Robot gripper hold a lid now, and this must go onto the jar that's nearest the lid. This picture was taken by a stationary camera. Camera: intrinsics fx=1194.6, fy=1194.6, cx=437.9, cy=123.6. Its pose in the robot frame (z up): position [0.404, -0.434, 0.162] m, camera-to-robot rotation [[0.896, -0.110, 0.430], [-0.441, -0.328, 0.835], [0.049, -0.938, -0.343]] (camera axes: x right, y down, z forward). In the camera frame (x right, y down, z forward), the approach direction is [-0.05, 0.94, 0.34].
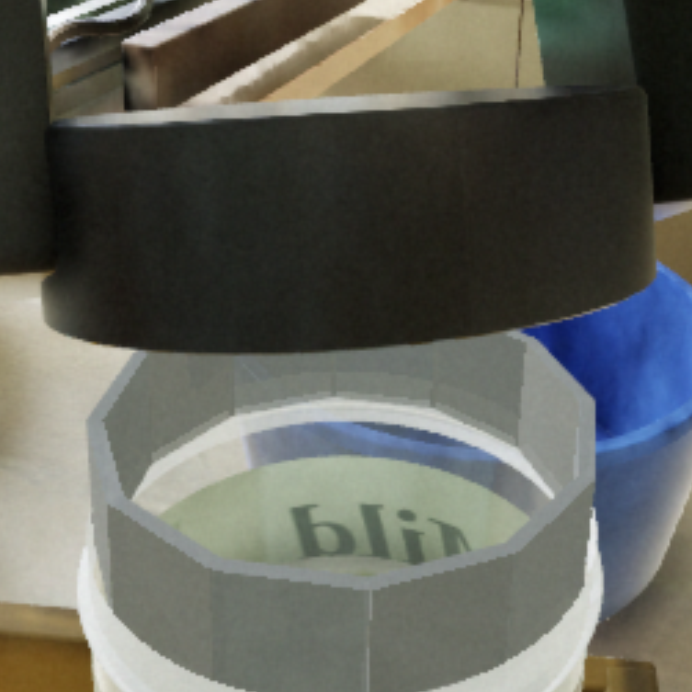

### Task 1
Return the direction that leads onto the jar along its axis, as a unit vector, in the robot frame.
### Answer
[0.00, 0.00, -1.00]
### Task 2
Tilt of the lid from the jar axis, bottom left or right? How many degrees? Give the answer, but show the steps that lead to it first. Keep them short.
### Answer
Bottom at (355, 283)
10 mm back along its center line: (348, 168)
If it were straight, that would be at (358, 176)
The difference has a component of 10.5 px left
At about 11.82 px/mm, that's 10.5 / 11.82 = 0.9 mm
Its top leans asin(0.9 / 10) = 5° that way, so its bottom points right
So: Right, 5°
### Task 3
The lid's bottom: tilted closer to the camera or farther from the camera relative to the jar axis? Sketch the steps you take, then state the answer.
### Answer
If it were straight, the lid would be seen about 62° from end-on
It's seen about 80° from end-on
Its top leans 80 - 62 = 18° farther from the camera, so its bottom points closer to the camera
So: Closer
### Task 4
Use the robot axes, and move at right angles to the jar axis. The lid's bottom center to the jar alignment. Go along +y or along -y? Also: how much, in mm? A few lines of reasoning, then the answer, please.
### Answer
Move right ≈ -0.3 mm, along [0.92, -0.39, 0.00]
Move farther from the camera ≈ -0.3 mm, along [0.39, 0.92, 0.00]
y: -0.3 × -0.39 + -0.3 × 0.92 = -0.2 mm
So: -y, 0.2 mm
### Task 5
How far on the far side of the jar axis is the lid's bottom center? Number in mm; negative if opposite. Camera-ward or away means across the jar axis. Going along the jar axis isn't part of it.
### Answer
0.3
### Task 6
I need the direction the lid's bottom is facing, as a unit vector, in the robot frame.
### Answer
[-0.04, -0.31, -0.95]
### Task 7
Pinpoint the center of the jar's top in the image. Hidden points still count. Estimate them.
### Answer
(348, 410)
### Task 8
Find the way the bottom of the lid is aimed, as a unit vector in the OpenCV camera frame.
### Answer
[0.06, 1.00, 0.05]
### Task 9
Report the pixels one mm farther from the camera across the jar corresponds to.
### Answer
6.3
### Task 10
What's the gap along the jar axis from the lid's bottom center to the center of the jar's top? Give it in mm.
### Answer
12.6 mm
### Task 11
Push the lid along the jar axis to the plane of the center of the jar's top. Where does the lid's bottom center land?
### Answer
(351, 408)
